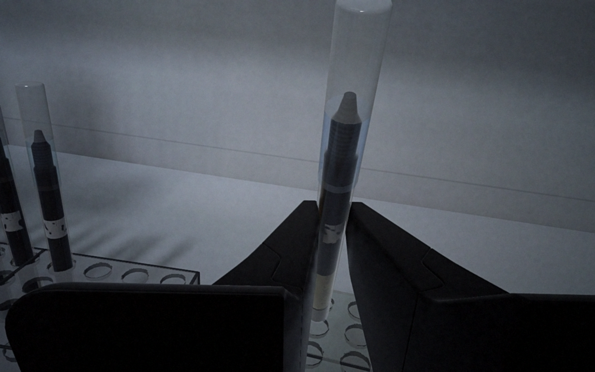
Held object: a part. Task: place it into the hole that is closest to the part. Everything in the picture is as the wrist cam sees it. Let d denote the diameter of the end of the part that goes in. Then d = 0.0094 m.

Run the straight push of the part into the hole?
Not yet. Swing the part's upper end 25° further from the camera, pivoting on its lower end. Move the part 1.7 mm nearer to the camera. Then guide it straight in.
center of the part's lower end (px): [317, 312]
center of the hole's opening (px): [315, 324]
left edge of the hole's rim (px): [301, 322]
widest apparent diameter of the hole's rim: 27 px
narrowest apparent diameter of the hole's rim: 20 px
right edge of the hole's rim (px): [328, 326]
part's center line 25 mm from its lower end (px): [321, 285]
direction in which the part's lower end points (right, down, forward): [-0.02, 0.66, 0.75]
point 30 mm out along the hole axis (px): [322, 267]
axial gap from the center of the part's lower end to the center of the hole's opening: 5.3 mm
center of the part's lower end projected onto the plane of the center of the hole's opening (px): [316, 321]
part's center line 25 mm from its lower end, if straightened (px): [323, 264]
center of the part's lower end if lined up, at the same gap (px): [316, 315]
